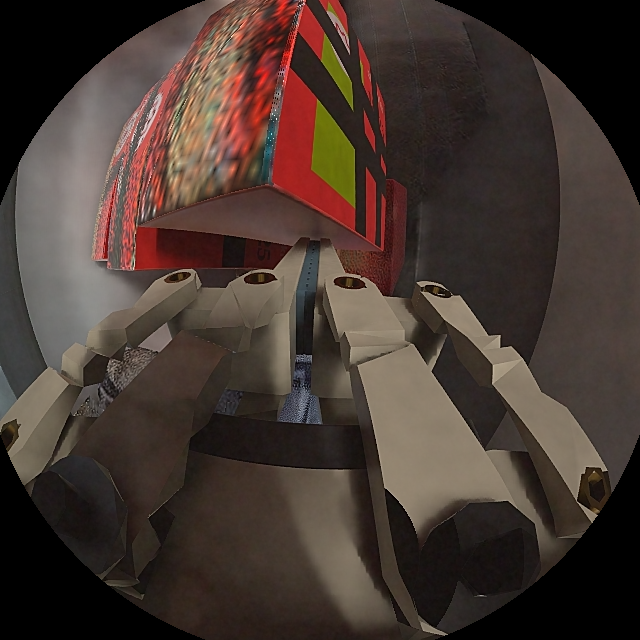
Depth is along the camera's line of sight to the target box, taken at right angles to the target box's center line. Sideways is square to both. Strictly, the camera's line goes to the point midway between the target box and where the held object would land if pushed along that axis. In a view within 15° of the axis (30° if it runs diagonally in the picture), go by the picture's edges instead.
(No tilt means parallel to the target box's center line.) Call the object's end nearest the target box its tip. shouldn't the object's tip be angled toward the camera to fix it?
no

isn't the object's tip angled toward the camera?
yes

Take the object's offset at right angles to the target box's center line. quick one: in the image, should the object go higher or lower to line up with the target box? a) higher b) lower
b

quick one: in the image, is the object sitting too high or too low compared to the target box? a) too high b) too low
a

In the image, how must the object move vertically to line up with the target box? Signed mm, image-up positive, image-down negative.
-16 mm
